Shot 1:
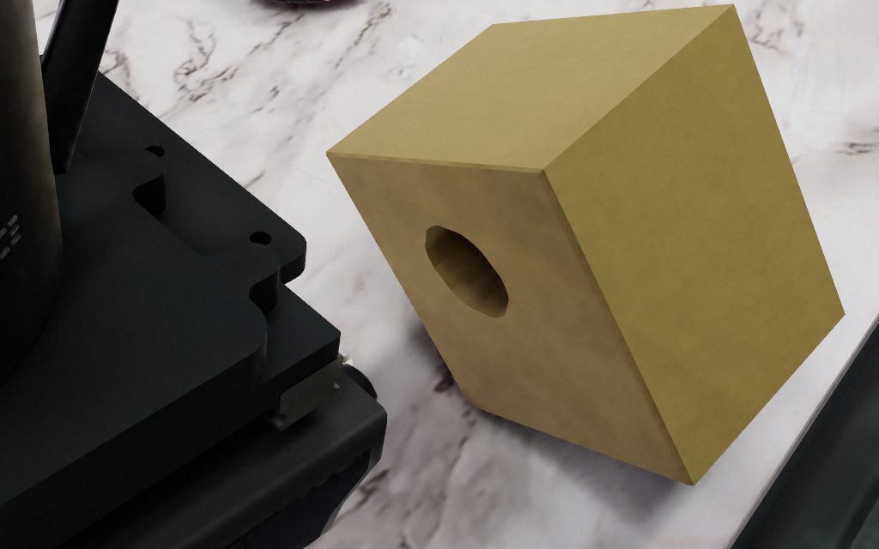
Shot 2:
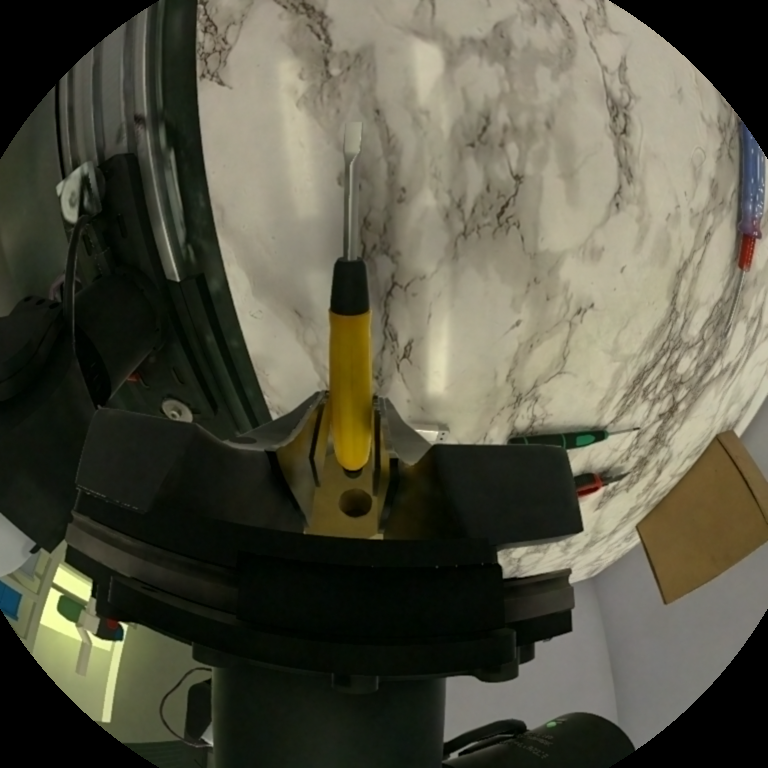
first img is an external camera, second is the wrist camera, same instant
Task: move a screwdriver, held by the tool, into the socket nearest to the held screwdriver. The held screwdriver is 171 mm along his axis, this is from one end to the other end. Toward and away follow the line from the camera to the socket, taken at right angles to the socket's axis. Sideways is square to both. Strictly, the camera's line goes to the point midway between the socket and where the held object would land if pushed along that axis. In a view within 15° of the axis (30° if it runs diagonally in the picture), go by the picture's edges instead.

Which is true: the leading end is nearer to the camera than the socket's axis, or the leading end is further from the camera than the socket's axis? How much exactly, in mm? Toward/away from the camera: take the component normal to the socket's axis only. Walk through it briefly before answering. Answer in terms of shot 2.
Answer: Shot 2: leading end at (353, 473), socket at (355, 502)
Shot 1: leading end at (363, 379), socket at (465, 272)
Let g be the gap along the axis, d the offset away from shot 2's camera, and s the offset to the right in shot 2
s ≈ -0.6 mm
In shot 2 it looks 17.4 mm out along the axis: 0.49 g + 0.87 d = 17.4
In shot 1 it looks 27.8 mm out along the axis: 0.91 g + 0.35 d + 0.23 s = 27.8
Solving: g = 29.4 mm, d = 3.5 mm
Final answer: further, 3.5 mm
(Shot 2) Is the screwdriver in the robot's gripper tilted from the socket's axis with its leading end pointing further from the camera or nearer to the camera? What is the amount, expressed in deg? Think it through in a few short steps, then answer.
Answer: Leading end at (353, 473)
50 mm back along its center line: (351, 412)
If it were straight, that would be at (351, 413)
The difference has a component of 1.3 px further from the camera
At about 1.45 px/mm, that's 1.3 / 1.45 = 0.9 mm
Its back end leans asin(0.9 / 50) = 1° that way, so its leading end points nearer to the camera
Final answer: nearer, 1°
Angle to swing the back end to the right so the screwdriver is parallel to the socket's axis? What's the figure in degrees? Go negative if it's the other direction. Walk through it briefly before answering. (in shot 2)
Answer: Leading end at (353, 473)
50 mm back along its center line: (351, 412)
If it were straight, that would be at (351, 413)
The difference has a component of 0.1 px to the left
At about 2.1 px/mm, that's 0.1 / 2.1 = 0.0 mm
Its back end leans asin(0.0 / 50) = 0° that way
Final answer: 0
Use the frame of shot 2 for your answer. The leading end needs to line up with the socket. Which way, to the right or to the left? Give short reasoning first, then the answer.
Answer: Leading end at (353, 473), socket at (355, 502)
Gap along the axis ≈ 29.5 mm
Pushed straight in, it lands at (354, 498)
Its miss has a component of 0.9 px to the left
Scale that way ≈ 1.51 px/mm
Offset = 0.9 / 1.51 = 0.6 mm
Final answer: right
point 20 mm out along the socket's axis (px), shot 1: (394, 335)
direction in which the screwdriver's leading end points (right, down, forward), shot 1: [0.69, -0.62, 0.39]
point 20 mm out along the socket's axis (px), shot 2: (354, 486)
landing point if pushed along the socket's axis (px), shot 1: (469, 284)
